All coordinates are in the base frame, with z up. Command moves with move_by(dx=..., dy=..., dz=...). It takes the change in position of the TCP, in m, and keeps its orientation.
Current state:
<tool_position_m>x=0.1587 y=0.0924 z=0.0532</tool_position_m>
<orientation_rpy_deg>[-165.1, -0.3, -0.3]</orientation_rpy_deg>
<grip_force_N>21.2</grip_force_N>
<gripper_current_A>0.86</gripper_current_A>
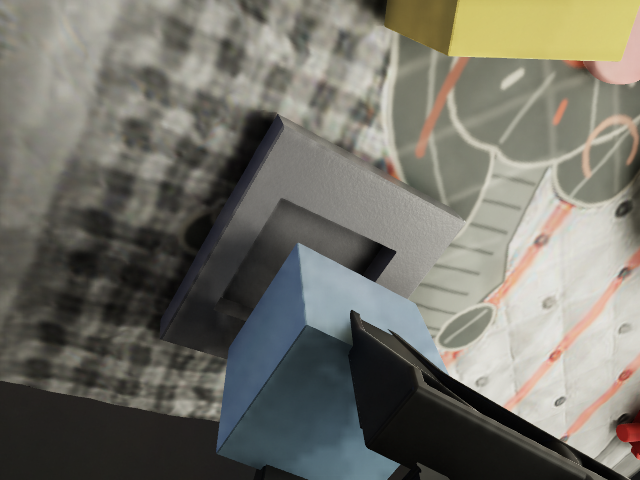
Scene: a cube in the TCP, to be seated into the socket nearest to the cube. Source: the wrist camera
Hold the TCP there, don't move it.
move_by(dx=0.0000, dy=0.0000, dz=0.0000)

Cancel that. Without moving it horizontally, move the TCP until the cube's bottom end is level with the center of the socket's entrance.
move_by(dx=0.0000, dy=0.0000, dz=-0.0145)

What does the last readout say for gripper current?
0.86 A
